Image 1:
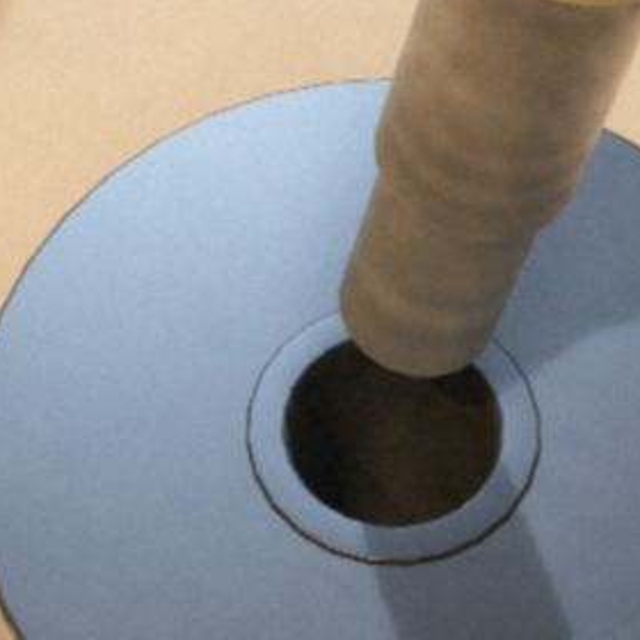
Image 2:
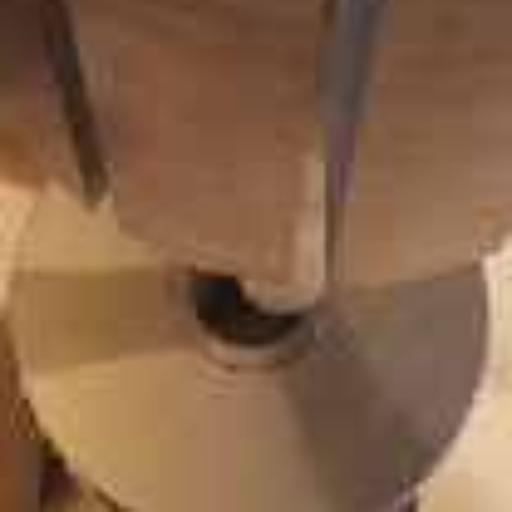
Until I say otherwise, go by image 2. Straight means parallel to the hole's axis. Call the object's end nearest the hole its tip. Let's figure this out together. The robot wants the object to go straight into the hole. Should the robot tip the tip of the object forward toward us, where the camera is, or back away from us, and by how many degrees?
Forward toward us, 11 degrees.
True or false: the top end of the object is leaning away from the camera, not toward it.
False
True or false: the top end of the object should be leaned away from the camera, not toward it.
True
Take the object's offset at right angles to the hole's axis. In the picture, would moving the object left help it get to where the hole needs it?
Yes
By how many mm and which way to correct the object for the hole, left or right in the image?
3 mm left
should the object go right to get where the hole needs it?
no
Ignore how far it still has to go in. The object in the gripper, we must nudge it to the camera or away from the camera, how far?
Away from the camera, 2 mm.
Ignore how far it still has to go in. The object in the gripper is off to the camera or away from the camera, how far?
To the camera, 2 mm.
